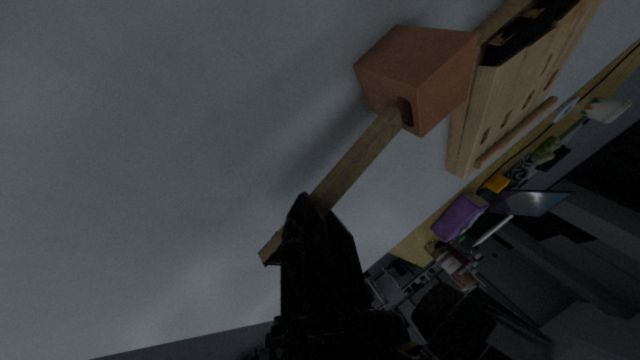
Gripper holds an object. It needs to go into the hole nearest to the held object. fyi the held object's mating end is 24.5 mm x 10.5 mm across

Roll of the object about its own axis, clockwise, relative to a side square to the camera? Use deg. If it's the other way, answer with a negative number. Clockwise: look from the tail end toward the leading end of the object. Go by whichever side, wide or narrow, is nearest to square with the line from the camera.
-31.6
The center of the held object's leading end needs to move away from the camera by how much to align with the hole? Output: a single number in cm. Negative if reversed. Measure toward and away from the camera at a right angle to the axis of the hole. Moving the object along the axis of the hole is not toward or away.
-1.08
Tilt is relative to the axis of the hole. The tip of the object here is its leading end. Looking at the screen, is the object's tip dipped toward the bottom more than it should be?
No
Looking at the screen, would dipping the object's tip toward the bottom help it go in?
Yes
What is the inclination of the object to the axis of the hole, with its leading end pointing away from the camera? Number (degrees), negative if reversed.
2.3
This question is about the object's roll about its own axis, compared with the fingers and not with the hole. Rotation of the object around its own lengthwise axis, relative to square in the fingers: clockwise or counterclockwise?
clockwise
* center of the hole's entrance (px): (405,112)
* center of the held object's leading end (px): (396,116)
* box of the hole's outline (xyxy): [396, 96, 413, 127]
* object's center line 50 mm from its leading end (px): (350,168)
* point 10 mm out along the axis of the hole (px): (394,123)
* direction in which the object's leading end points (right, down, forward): [0.66, -0.75, -0.02]
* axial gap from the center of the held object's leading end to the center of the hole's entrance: 0.12 cm
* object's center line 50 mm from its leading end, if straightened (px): (344,162)
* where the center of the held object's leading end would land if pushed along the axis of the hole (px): (397,115)
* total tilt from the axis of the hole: 7.4°
